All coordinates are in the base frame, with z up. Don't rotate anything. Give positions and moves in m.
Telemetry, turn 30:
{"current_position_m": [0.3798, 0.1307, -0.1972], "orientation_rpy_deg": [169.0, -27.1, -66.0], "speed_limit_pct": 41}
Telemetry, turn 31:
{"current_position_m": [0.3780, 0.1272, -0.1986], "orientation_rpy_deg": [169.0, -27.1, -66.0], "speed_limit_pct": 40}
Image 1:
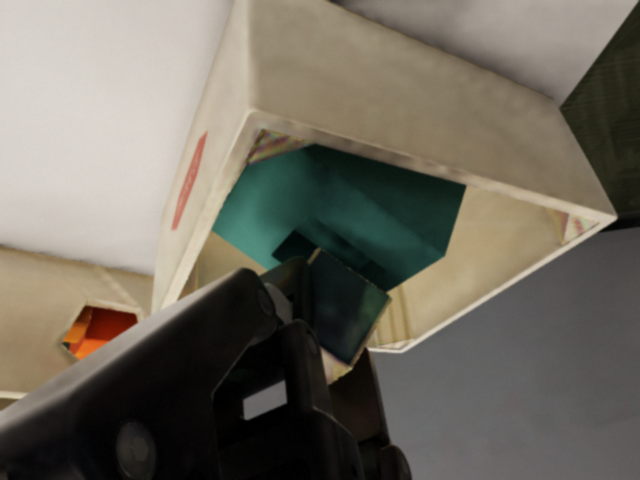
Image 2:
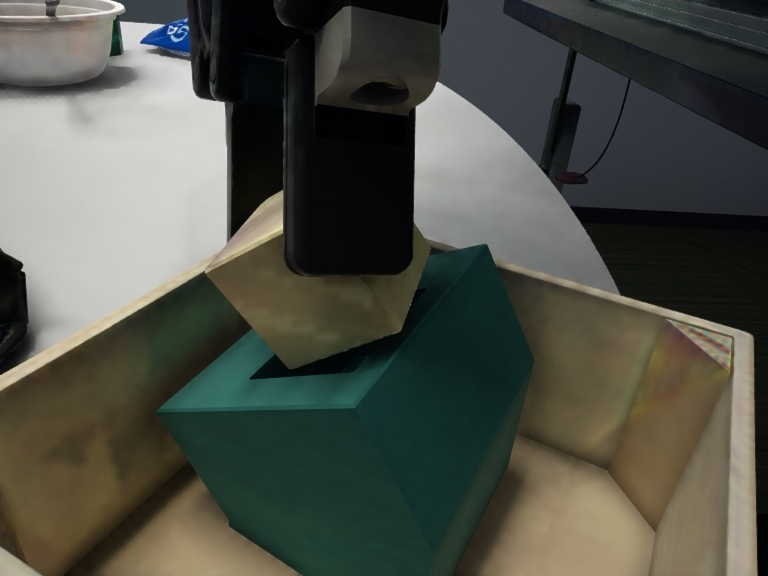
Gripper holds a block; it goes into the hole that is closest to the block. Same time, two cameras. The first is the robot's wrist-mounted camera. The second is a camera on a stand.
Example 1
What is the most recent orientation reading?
[169.0, -27.1, -66.0]
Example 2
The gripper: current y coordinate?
0.1272 m
